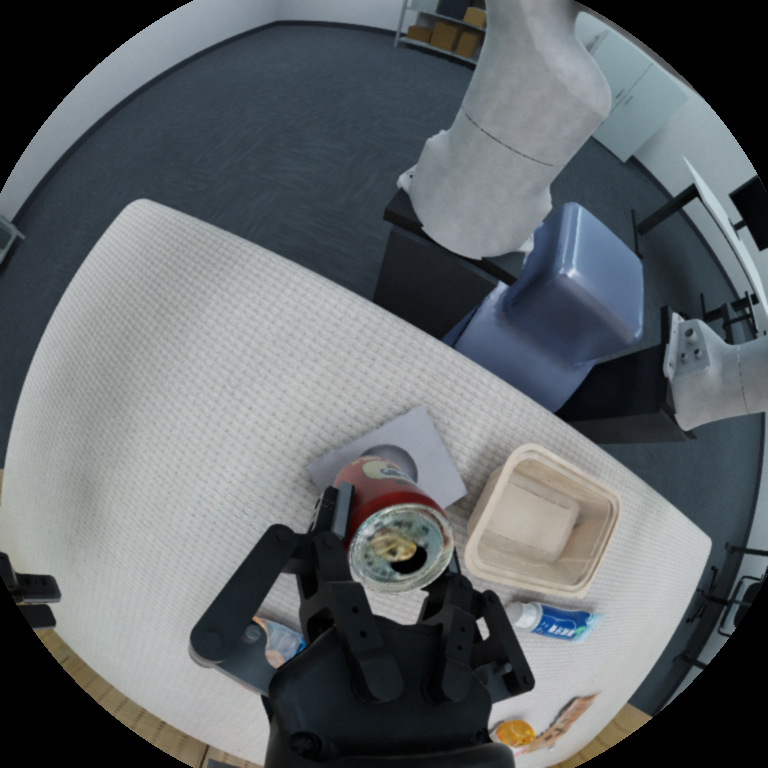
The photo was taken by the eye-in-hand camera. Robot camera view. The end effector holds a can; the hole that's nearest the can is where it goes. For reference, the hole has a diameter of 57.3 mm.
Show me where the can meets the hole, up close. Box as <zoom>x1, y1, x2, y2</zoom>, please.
<zoom>260, 380, 440, 560</zoom>
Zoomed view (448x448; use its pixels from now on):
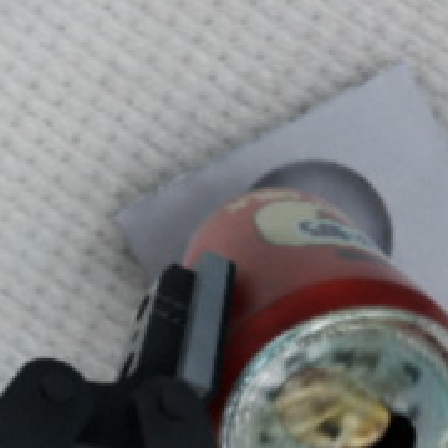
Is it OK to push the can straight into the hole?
Not yet. Tilt the can's rear end 4° left and 8° up in the image, pivoting on its leading end. Shift the can 17.3 mm right and 2.6 mm up in the image. Then slide it straight in.
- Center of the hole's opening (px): (312, 241)
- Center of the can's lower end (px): (273, 274)
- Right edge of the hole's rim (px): (392, 239)
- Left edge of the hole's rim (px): (228, 242)
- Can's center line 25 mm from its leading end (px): (290, 307)
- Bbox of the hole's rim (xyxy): [228, 159, 392, 321]
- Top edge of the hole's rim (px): (312, 159)
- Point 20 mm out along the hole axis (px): (321, 251)
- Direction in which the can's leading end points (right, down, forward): [-0.21, 0.01, 0.98]
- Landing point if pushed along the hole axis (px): (261, 249)
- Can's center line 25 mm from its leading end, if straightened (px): (283, 293)
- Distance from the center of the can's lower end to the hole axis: 17.5 mm
